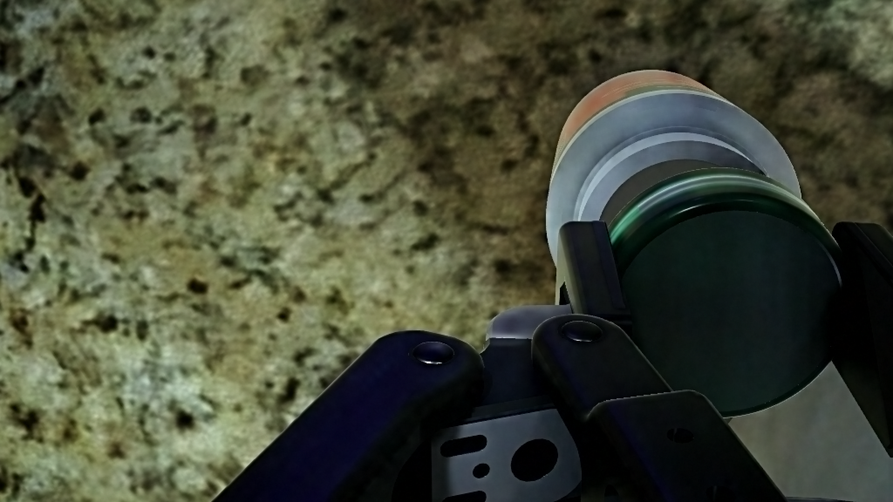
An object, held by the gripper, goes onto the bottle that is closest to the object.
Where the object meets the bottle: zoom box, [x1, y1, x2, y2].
[423, 10, 893, 480]
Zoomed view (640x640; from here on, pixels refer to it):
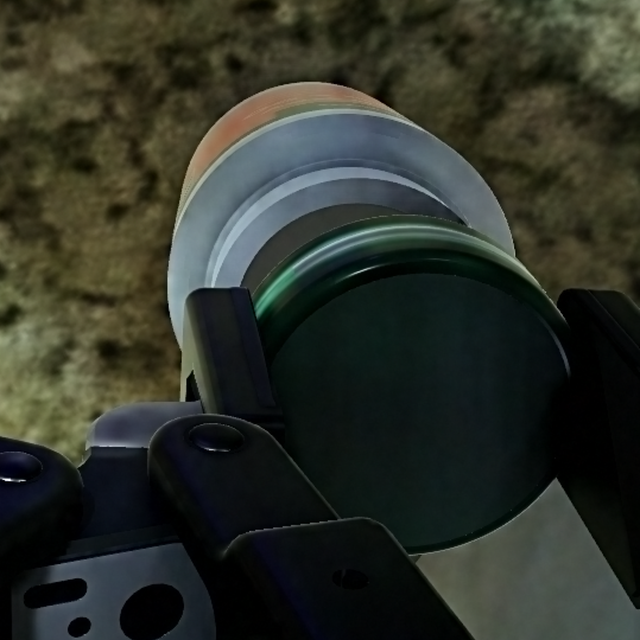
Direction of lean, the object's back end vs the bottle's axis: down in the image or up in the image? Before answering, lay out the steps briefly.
Leading end at (389, 364)
10 mm back along its center line: (405, 400)
If it were straight, that would be at (399, 386)
The difference has a component of 14.0 px down in the image
At about 8.2 px/mm, that's 14.0 / 8.2 = 1.7 mm
Its back end leans asin(1.7 / 10) = 10° that way, so its leading end points up in the image
Answer: down
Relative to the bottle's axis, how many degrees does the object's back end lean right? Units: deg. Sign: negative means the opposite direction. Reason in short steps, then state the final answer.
Leading end at (389, 364)
10 mm back along its center line: (405, 400)
If it were straight, that would be at (399, 386)
The difference has a component of 6.8 px right
At about 8.76 px/mm, that's 6.8 / 8.76 = 0.8 mm
Its back end leans asin(0.8 / 10) = 5° that way, so its leading end points left
Answer: 5
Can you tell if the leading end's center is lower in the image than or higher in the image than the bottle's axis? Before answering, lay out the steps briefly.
Leading end at (389, 364), bottle at (353, 319)
Gap along the axis ≈ 11.5 mm
Pushed straight on, it lands at (378, 342)
Its miss has a component of 22.0 px down in the image
Scale that way ≈ 7.35 px/mm
Offset = 22.0 / 7.35 = 3.0 mm
Answer: lower
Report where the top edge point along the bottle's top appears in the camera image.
(361, 176)
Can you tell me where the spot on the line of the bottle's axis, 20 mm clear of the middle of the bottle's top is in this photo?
(369, 357)
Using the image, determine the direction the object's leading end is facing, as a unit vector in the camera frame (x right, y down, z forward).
[0.05, -0.40, 0.92]
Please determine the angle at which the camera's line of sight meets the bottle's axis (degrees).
14°
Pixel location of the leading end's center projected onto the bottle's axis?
(362, 340)
